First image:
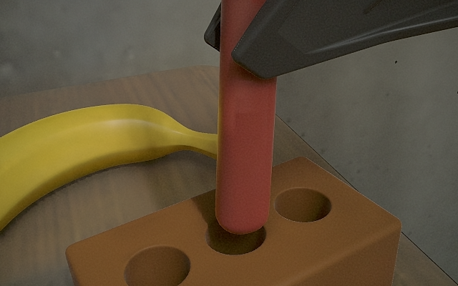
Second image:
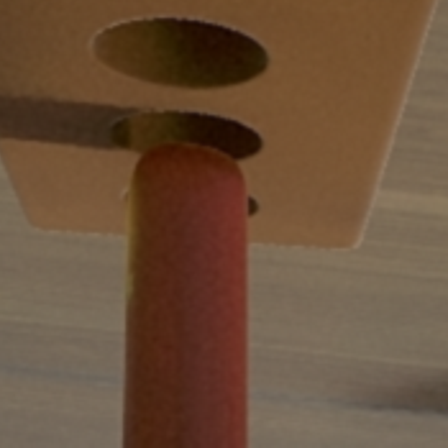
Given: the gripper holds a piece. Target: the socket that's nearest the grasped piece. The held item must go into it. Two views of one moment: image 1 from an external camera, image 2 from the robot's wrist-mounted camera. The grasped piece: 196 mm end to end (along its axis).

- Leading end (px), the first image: (241,226)
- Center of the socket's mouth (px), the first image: (235,233)
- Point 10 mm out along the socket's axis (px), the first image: (234,209)
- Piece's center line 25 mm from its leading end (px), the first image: (242,159)
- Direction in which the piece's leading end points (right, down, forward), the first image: [0.00, 0.89, 0.45]
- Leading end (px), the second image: (188,150)
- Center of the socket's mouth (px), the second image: (185,138)
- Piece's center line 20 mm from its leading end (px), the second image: (173,307)
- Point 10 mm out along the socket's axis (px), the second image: (179,214)
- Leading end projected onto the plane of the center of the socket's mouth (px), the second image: (189,133)
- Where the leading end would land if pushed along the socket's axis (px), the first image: (241,232)
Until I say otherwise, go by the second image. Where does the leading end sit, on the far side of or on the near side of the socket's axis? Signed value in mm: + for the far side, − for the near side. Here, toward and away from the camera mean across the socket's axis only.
-2.1
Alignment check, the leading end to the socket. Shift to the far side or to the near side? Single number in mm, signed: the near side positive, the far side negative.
-2.1
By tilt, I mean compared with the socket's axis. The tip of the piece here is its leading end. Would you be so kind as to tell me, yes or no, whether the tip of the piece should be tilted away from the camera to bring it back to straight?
No
